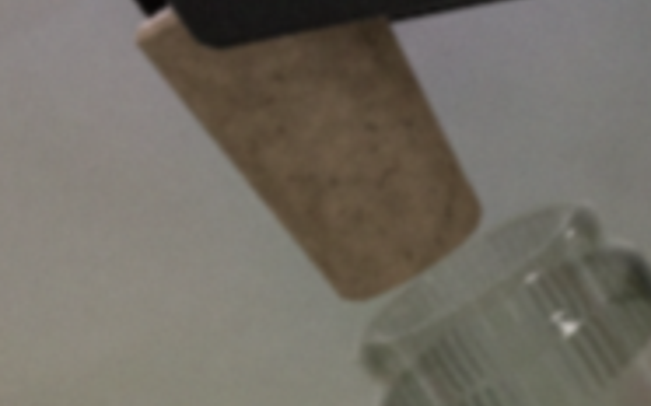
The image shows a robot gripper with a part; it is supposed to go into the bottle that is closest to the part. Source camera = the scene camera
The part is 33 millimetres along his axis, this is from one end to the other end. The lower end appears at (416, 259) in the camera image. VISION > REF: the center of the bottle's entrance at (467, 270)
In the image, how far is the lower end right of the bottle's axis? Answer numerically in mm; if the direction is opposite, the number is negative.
-3.7

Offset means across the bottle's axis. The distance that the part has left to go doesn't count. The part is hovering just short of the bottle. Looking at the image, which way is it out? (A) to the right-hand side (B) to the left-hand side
B

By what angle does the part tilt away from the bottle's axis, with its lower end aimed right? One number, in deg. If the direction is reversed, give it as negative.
-1

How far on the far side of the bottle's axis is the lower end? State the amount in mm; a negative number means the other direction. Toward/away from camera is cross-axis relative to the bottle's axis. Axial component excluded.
5.8

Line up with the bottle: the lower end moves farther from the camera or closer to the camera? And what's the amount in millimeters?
5.8 mm closer

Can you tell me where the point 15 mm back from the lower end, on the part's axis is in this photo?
(335, 133)

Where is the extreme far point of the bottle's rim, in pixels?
(454, 252)

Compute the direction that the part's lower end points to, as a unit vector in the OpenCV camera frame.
[0.50, 0.82, 0.28]

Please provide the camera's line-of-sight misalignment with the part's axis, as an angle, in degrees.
79

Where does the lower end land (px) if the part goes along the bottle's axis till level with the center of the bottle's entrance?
(429, 280)

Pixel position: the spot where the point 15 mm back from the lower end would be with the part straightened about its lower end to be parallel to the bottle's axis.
(333, 134)

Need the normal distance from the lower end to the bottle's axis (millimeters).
6.9
